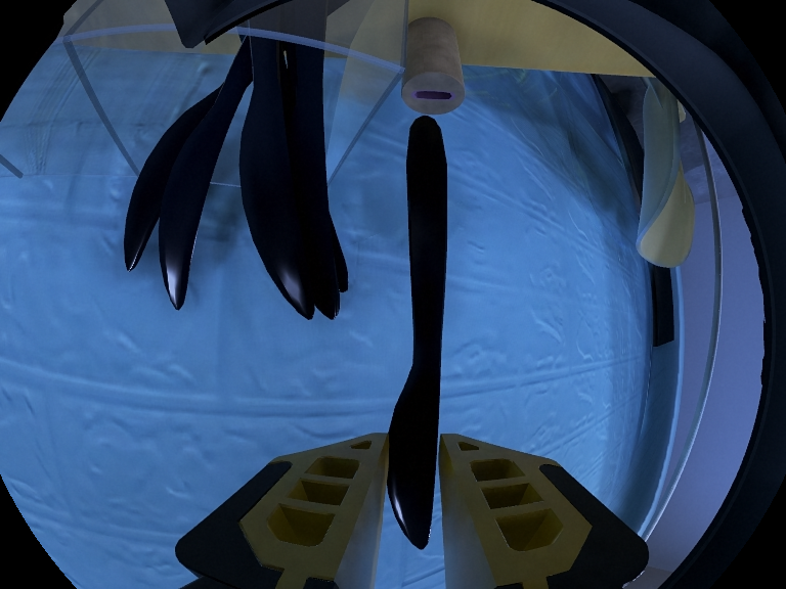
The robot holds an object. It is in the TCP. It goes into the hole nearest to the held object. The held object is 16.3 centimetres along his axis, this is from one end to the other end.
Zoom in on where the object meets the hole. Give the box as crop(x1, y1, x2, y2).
crop(240, 20, 520, 300)
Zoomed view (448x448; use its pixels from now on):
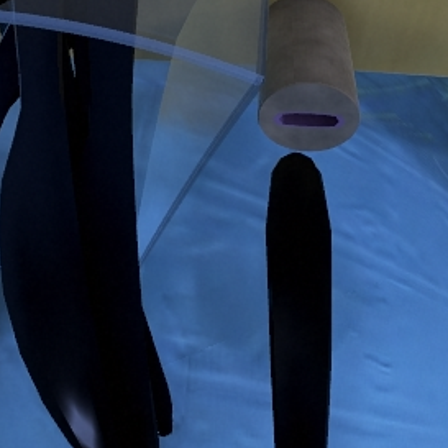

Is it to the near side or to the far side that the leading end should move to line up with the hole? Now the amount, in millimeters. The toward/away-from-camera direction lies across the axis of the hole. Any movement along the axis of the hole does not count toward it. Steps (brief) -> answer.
Leading end at (296, 155), hole at (309, 120)
Gap along the axis ≈ 23.1 mm
Pushed straight in, it lands at (294, 93)
Its miss has a component of 27.3 px to the near side
Scale that way ≈ 2.61 px/mm
Offset = 27.3 / 2.61 = 10.5 mm
Answer: 10.5 mm to the far side

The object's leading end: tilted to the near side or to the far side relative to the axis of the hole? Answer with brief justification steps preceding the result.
Leading end at (296, 155)
50 mm back along its center line: (295, 365)
If it were straight, that would be at (297, 360)
The difference has a component of 5.5 px to the far side
At about 1.52 px/mm, that's 5.5 / 1.52 = 3.6 mm
Its rear end leans asin(3.6 / 50) = 4° that way, so its leading end points to the near side
Answer: near side

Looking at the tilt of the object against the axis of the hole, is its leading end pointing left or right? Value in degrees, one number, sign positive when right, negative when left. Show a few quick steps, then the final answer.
Leading end at (296, 155)
50 mm back along its center line: (295, 365)
If it were straight, that would be at (297, 360)
The difference has a component of 3.3 px left
At about 5.22 px/mm, that's 3.3 / 5.22 = 0.6 mm
Its rear end leans asin(0.6 / 50) = 1° that way, so its leading end points right
Answer: 1
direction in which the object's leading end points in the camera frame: [0.04, -1.00, 0.06]
